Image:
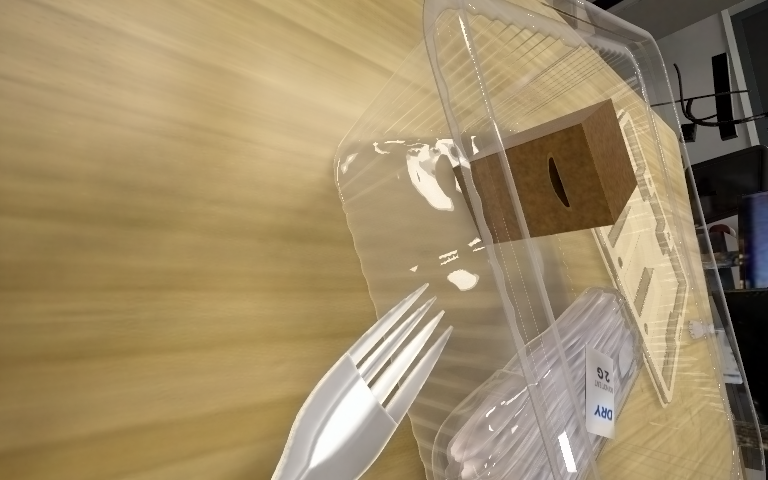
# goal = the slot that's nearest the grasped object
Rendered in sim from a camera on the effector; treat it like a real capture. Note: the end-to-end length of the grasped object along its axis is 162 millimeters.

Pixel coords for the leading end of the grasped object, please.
(440, 304)
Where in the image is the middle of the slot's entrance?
(556, 183)
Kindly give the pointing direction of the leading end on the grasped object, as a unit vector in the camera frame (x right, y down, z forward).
[0.59, -0.53, 0.61]
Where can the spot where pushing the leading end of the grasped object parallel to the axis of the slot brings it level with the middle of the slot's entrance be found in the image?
(557, 182)
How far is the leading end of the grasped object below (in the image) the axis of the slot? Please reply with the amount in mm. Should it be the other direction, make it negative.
-0.6
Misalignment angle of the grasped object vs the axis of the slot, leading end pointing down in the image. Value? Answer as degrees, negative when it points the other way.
-6
